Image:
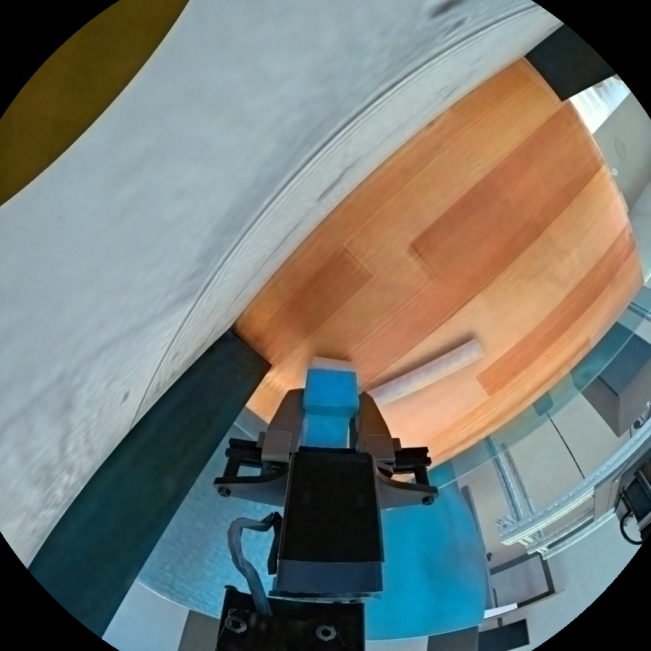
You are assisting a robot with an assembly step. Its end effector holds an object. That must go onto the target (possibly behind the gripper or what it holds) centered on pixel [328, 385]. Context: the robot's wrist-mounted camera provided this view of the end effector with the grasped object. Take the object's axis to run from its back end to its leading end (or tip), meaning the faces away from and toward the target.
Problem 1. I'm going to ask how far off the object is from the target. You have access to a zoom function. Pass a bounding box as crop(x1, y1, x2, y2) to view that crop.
crop(270, 310, 410, 450)
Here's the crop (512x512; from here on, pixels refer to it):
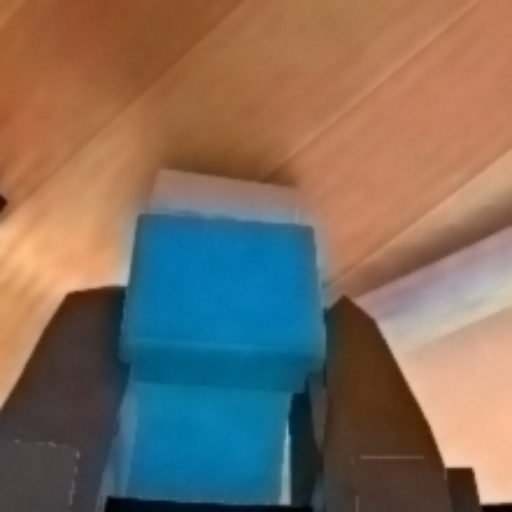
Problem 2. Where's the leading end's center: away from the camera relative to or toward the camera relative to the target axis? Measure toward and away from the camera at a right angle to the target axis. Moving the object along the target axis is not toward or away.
Toward
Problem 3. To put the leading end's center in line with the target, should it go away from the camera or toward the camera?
Away
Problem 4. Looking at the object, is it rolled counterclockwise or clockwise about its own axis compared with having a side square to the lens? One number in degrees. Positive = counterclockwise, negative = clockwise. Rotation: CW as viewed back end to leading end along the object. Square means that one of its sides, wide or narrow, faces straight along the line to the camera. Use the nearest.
-4
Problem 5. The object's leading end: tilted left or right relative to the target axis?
Left
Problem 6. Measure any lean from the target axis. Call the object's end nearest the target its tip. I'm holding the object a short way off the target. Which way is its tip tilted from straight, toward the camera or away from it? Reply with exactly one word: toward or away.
toward
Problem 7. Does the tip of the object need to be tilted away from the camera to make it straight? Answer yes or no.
yes
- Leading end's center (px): x=211, y=343
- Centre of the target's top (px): x=214, y=275
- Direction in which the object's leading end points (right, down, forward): [0.03, -0.48, 0.88]
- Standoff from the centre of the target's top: 23.2 mm
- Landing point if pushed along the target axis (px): x=224, y=269
